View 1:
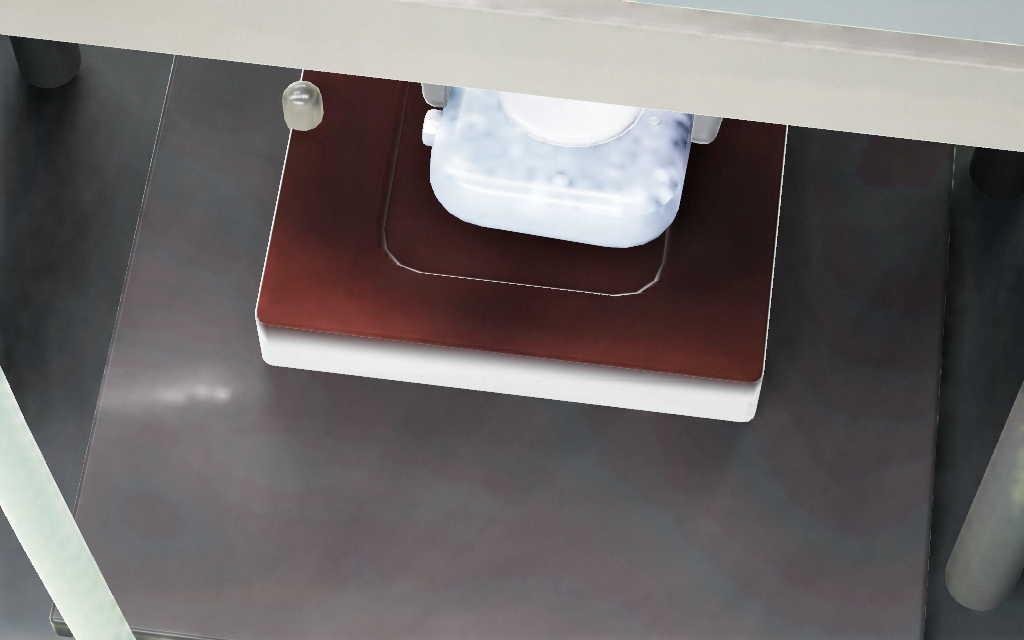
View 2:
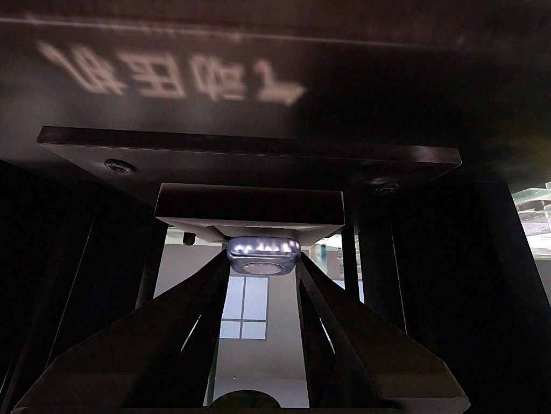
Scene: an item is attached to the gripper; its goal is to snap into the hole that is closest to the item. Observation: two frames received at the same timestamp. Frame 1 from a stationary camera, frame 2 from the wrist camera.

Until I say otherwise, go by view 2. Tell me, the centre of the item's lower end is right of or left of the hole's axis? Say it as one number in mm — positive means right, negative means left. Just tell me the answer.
5
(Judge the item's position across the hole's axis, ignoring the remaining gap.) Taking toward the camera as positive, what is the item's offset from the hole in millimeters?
-3 mm
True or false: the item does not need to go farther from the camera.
True
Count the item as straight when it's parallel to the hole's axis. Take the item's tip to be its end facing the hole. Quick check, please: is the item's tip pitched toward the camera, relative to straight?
No
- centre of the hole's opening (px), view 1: [537, 143]
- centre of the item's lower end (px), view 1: [567, 139]
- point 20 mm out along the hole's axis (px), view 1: [539, 77]
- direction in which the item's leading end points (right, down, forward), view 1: [-0.05, 0.64, 0.76]
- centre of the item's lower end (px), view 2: [263, 250]
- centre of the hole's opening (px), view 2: [255, 236]
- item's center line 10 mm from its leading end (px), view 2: [262, 267]
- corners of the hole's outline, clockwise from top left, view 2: [200, 224], [303, 229], [291, 243], [224, 241]
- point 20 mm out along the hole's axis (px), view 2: [253, 271]
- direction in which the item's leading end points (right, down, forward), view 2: [0.02, -0.85, 0.52]
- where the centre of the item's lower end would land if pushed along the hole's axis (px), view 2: [264, 237]
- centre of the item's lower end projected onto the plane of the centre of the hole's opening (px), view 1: [566, 163]
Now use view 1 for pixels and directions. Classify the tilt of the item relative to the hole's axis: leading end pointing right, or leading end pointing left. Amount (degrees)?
left, 2 degrees
